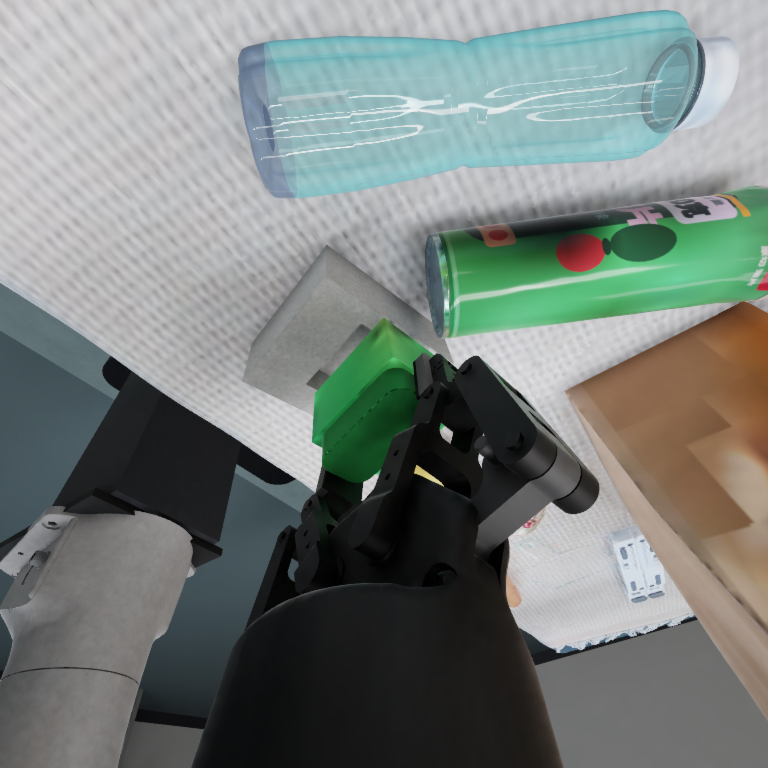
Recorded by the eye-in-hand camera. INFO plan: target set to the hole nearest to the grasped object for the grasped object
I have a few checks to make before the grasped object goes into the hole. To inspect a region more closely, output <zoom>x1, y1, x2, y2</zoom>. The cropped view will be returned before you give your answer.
<zoom>200, 160, 530, 490</zoom>
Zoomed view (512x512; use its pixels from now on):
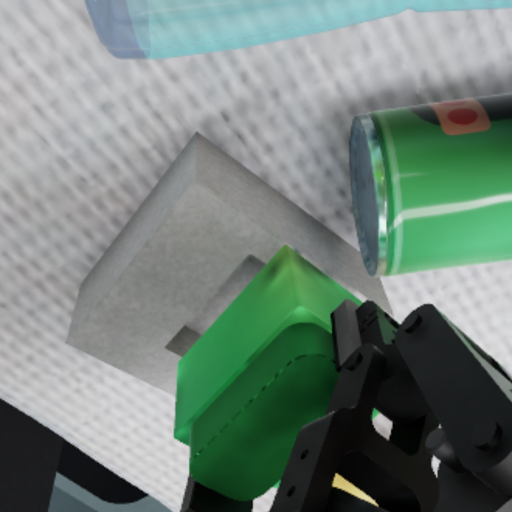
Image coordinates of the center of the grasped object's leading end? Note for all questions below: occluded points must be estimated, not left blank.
[293, 350]
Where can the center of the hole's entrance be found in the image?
[261, 335]
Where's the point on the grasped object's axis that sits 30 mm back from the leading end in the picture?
[303, 400]
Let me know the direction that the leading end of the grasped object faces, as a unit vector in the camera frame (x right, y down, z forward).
[-0.11, -0.57, 0.82]
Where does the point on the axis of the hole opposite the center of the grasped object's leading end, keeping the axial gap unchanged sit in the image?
[268, 406]
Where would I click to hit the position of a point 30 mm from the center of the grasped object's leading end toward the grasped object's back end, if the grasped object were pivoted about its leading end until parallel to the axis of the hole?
[302, 407]
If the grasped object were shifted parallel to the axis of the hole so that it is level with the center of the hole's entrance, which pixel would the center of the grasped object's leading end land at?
[282, 281]
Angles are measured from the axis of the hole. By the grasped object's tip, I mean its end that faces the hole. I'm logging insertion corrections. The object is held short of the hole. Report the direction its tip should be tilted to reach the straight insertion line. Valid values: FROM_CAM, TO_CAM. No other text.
TO_CAM
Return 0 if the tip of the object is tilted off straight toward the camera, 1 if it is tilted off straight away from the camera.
1
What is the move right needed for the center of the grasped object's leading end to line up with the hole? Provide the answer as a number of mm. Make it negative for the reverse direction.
-12.4
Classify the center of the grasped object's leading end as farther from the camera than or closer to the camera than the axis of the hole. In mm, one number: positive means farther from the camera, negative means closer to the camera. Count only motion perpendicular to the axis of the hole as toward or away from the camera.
-28.7
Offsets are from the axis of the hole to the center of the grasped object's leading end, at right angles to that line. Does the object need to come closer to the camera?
No.
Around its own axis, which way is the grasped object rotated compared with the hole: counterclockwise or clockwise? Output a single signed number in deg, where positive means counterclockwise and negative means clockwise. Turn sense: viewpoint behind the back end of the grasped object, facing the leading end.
-1
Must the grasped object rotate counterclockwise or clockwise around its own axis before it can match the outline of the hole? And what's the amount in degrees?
counterclockwise, 1 deg
